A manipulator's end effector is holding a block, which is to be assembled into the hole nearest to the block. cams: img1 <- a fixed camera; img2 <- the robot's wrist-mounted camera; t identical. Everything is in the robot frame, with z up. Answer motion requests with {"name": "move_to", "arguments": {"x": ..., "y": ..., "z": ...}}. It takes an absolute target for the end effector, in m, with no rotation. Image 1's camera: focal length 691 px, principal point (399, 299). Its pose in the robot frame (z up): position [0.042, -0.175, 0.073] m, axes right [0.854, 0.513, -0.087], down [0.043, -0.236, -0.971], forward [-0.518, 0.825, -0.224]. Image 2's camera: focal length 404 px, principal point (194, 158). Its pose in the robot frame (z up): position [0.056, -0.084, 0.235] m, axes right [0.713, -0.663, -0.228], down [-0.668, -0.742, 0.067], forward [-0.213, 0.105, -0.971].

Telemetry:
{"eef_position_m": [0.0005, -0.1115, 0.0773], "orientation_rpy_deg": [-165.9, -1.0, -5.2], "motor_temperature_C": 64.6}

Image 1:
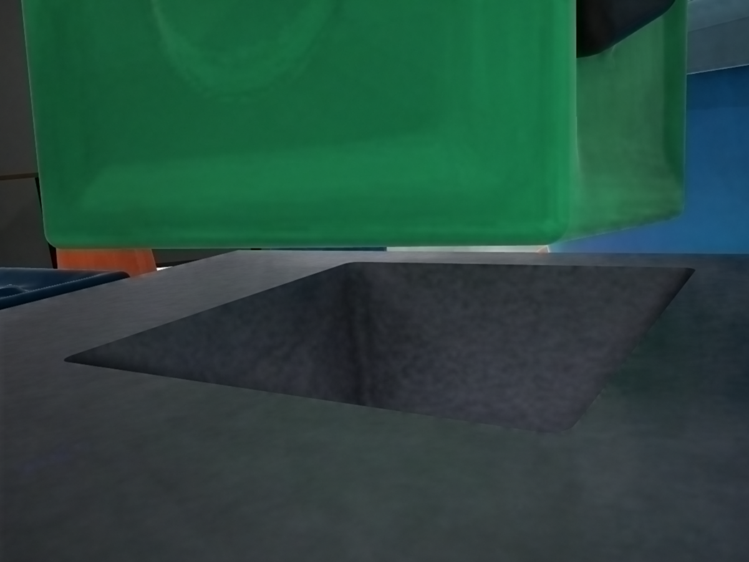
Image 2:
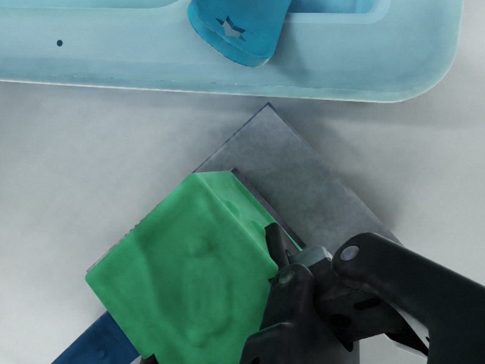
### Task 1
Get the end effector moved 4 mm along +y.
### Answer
{"name": "move_to", "arguments": {"x": 0.0005, "y": -0.1075, "z": 0.0773}}
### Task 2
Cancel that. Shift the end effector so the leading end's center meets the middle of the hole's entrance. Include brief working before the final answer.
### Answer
Now at [0.0005, -0.1115, 0.0773]
Move by [0.0005, -0.0004, -0.0090]
x: 0.0005 + 0.0005 = 0.0010
y: -0.1115 - 0.0004 = -0.1119
z: 0.0773 - 0.0090 = 0.0683
=> {"name": "move_to", "arguments": {"x": 0.0010, "y": -0.1119, "z": 0.0683}}
